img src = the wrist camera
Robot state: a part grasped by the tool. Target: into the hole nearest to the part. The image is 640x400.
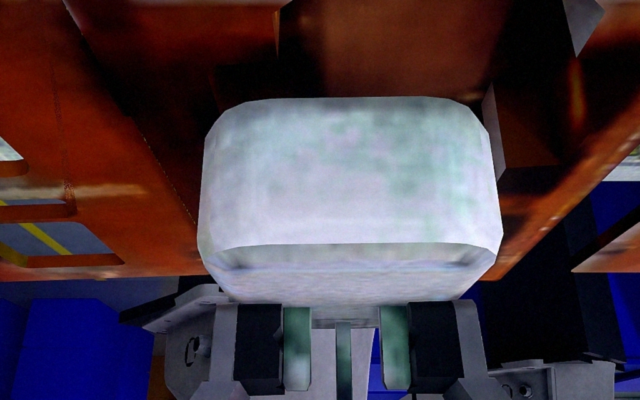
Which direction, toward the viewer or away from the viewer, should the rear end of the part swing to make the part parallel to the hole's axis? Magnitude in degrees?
2° toward
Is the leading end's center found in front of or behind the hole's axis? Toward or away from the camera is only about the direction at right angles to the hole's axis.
behind
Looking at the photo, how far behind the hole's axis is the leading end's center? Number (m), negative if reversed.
0.004
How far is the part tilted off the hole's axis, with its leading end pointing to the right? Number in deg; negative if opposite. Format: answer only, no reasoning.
0
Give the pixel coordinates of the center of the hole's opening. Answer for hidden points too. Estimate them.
[410, 123]
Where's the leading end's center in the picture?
[342, 178]
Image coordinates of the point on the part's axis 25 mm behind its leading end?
[344, 277]
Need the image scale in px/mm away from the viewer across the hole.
2.2
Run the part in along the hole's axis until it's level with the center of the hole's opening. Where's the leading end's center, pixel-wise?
[341, 136]
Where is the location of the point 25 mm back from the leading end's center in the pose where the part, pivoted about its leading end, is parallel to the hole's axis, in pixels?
[343, 276]
